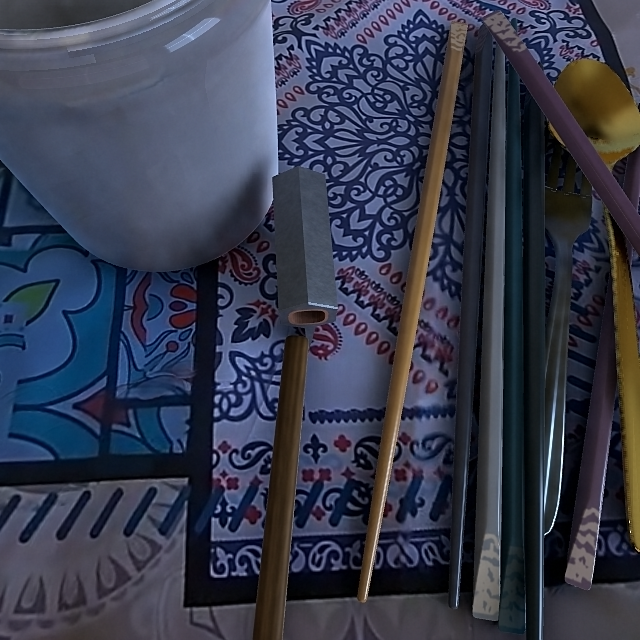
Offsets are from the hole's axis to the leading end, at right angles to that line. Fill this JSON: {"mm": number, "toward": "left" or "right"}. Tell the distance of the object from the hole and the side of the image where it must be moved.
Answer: {"mm": 3.6, "toward": "right"}
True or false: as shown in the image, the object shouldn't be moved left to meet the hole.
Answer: True
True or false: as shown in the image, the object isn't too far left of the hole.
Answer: False
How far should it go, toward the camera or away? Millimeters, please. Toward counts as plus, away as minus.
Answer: +8.4 mm
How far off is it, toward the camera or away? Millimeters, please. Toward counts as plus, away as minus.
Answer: -8.4 mm
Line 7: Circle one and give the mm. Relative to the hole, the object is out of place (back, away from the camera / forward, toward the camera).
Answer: Back, away from the camera, 8.4 mm
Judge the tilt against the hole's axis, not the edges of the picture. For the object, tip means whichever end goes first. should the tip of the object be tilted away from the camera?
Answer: no
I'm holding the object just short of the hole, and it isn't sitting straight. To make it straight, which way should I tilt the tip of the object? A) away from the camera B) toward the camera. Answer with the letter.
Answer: B
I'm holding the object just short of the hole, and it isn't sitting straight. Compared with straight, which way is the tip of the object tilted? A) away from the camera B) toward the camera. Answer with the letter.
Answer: A
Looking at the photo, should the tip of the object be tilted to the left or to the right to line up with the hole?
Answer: To the left.
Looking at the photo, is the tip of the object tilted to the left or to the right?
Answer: To the right.
